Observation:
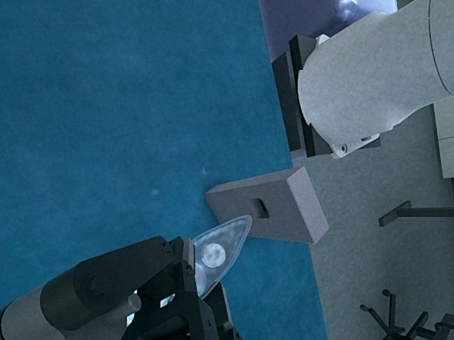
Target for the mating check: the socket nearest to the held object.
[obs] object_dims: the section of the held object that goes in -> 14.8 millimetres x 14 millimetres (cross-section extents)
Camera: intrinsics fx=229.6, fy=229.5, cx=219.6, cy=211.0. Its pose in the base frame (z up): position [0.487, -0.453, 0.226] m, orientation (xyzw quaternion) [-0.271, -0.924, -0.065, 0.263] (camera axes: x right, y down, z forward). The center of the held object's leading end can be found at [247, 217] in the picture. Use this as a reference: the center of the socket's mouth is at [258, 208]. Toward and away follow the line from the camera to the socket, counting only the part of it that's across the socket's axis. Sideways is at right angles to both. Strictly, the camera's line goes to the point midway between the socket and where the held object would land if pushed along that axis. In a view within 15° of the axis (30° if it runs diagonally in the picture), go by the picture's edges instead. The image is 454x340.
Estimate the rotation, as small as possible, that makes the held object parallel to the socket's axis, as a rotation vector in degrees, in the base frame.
[0, 2, -4]
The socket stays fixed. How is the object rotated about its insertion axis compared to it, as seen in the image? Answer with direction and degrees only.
counterclockwise 19 degrees
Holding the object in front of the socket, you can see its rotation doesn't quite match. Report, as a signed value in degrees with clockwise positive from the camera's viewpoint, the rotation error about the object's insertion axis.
-19 degrees
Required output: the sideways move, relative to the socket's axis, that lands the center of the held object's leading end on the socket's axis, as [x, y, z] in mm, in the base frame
[0.0, -0.2, -0.3]
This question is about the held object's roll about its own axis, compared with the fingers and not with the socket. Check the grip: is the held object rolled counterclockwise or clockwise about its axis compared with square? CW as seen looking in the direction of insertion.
Counterclockwise
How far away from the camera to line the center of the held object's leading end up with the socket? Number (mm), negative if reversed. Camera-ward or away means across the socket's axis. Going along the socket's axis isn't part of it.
0.2
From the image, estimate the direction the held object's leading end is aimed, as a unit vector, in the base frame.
[-1.00, -0.06, -0.03]
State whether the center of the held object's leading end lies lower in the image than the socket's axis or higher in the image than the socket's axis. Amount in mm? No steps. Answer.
0.3 mm lower
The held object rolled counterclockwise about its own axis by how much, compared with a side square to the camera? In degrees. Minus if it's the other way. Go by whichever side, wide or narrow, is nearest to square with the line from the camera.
-7
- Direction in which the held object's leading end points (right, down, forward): [0.67, -0.59, 0.46]
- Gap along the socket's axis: 13.8 mm
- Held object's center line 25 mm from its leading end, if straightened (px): [226, 235]
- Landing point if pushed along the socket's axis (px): [258, 208]
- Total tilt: 4°
